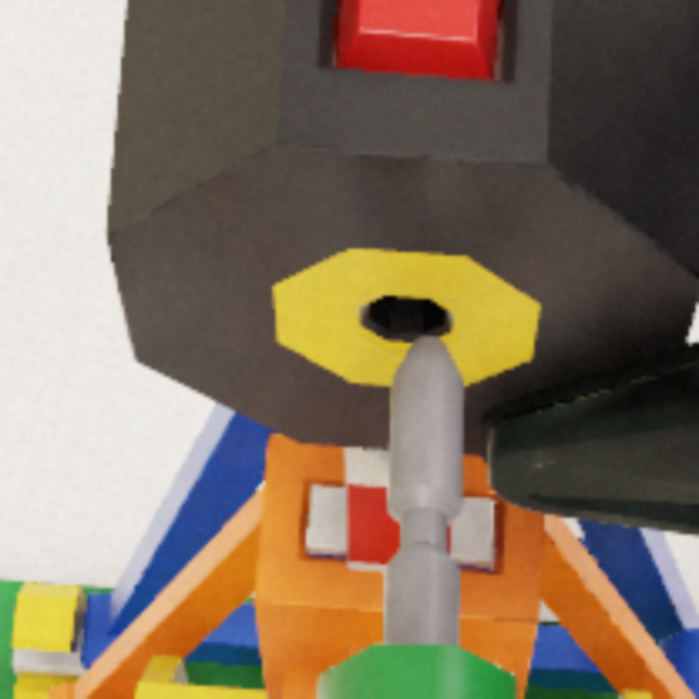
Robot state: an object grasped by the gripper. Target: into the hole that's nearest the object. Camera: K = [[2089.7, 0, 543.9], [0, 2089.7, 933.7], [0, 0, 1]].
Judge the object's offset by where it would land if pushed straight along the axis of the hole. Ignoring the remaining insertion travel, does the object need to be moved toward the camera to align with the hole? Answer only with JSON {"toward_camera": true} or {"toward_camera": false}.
{"toward_camera": false}

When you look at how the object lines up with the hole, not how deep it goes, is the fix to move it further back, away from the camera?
Yes

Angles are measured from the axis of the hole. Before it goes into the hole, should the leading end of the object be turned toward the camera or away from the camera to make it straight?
toward

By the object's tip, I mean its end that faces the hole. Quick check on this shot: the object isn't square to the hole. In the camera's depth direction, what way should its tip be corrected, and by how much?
Toward the camera, 10°

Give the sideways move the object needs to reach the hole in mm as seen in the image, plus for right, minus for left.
-2 mm

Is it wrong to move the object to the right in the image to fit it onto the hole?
Yes

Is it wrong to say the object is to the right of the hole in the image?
No
